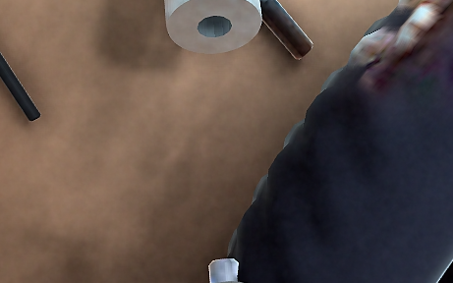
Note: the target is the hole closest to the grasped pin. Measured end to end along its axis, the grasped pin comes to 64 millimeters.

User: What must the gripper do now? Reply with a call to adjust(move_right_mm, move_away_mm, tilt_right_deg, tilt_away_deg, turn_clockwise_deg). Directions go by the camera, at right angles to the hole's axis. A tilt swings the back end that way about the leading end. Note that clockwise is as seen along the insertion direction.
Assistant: adjust(3.5, -8.6, 0, 0, 0)
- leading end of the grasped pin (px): (223, 260)
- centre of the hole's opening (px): (214, 26)
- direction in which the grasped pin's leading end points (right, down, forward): [-0.10, -0.96, 0.28]
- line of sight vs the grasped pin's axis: 83.7 degrees
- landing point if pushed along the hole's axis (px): (203, 46)
